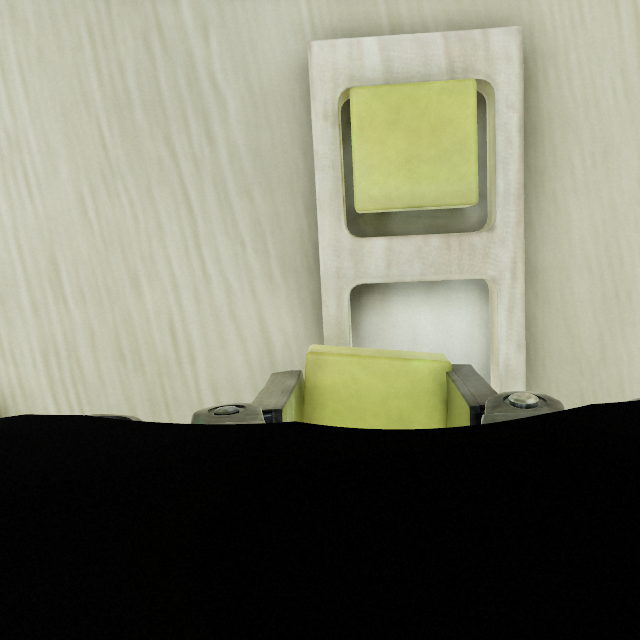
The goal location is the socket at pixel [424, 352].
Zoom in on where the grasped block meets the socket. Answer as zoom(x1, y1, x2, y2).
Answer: zoom(230, 150, 620, 540)
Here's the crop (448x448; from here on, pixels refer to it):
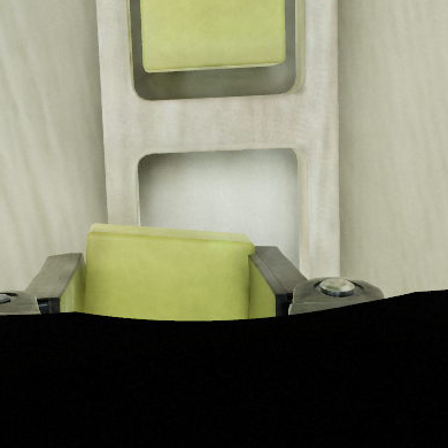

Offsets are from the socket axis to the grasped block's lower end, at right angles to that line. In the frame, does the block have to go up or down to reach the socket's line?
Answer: It has to go up in the frame.

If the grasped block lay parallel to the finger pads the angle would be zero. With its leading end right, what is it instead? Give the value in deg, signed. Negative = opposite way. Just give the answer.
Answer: 0

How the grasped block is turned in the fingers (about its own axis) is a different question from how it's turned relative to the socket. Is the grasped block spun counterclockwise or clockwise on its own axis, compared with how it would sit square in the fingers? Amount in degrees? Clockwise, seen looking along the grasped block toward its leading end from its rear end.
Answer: Clockwise, 7°

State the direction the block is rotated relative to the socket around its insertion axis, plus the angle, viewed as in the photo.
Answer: clockwise, 6°

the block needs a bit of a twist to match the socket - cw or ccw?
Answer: ccw

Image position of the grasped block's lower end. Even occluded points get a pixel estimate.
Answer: x=164, y=303

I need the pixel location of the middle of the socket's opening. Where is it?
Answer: x=222, y=232

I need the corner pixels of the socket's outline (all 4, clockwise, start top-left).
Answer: x=134, y=153, x=307, y=146, x=309, y=310, x=141, y=314

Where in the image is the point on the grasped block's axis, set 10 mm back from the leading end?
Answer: x=165, y=318

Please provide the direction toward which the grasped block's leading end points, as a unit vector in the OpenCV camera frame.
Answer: [0.06, -0.14, 0.99]

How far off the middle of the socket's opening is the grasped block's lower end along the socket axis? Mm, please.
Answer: Unclear from nearly end-on: probably 17 to 35 mm. A side view would help.

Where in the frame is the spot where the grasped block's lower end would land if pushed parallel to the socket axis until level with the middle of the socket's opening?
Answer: x=163, y=273
